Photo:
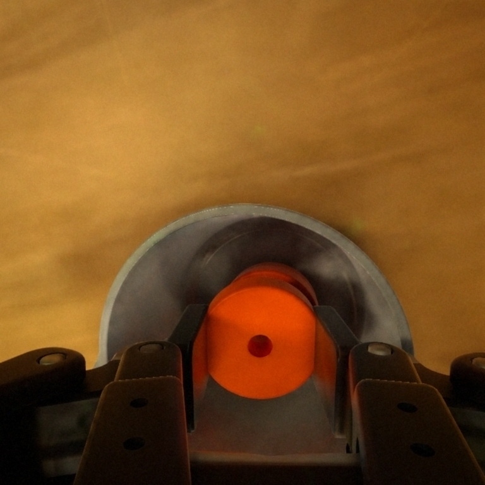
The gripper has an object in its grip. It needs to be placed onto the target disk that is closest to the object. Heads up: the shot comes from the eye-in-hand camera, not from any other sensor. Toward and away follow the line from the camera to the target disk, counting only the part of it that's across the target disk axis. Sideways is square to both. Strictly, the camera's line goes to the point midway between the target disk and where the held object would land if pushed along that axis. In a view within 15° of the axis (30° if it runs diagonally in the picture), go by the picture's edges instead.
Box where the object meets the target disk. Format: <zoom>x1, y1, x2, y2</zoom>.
<zoom>150, 210, 360, 420</zoom>
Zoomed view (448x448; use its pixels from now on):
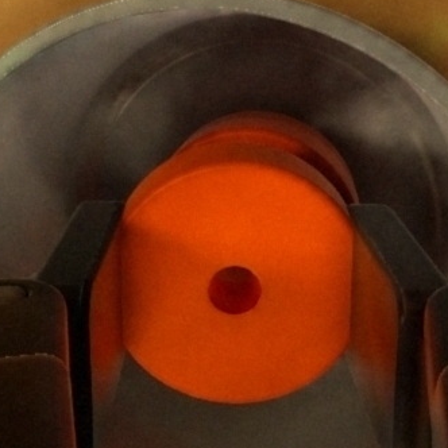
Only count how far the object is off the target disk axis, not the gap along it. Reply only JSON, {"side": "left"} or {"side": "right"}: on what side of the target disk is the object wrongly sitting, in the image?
{"side": "left"}
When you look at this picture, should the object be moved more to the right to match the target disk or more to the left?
right
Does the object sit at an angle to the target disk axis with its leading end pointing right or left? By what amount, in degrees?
left, 11°
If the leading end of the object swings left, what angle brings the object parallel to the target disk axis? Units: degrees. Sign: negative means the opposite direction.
-11
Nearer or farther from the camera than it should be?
nearer
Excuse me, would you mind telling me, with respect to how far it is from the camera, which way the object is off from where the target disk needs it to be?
Too near the camera
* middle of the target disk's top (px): [248, 237]
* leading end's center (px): [234, 257]
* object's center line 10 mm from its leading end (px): [236, 288]
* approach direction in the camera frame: [0.19, -0.14, 0.97]
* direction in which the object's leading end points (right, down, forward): [0.02, -0.22, 0.97]
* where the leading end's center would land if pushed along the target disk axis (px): [247, 227]
